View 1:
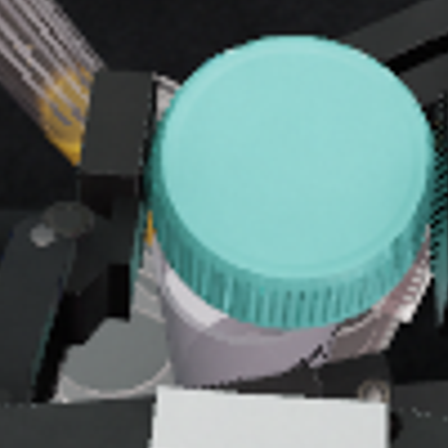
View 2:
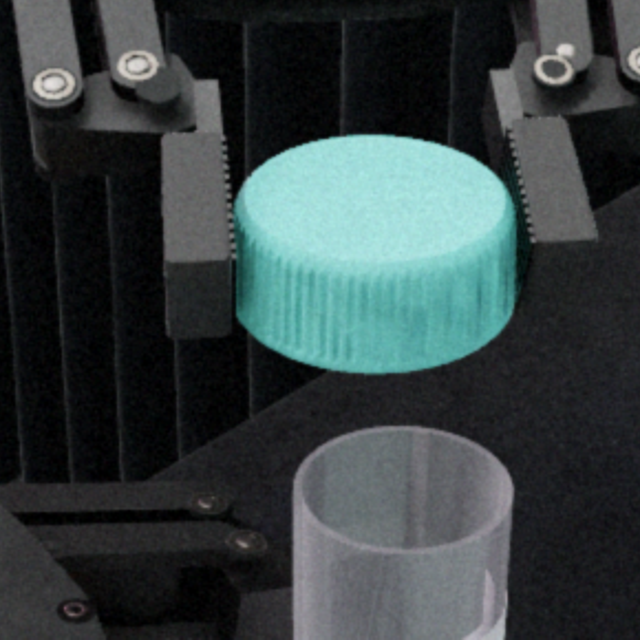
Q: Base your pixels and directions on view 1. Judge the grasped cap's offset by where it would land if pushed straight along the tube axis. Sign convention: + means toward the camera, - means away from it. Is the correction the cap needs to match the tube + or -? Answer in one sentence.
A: The correction is -.
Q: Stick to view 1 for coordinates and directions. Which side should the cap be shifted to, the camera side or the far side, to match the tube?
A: The far side, 1.9 mm.
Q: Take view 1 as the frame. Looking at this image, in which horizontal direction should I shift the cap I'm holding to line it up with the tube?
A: To the left.
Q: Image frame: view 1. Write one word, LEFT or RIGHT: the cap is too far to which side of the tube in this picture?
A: RIGHT
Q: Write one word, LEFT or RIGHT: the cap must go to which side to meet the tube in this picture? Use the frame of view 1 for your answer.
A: LEFT
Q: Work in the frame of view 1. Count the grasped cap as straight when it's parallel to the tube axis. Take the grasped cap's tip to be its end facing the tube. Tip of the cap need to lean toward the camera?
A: No
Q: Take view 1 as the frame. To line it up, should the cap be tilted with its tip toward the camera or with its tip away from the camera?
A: Tilt it 2.6° with its tip away from the camera.
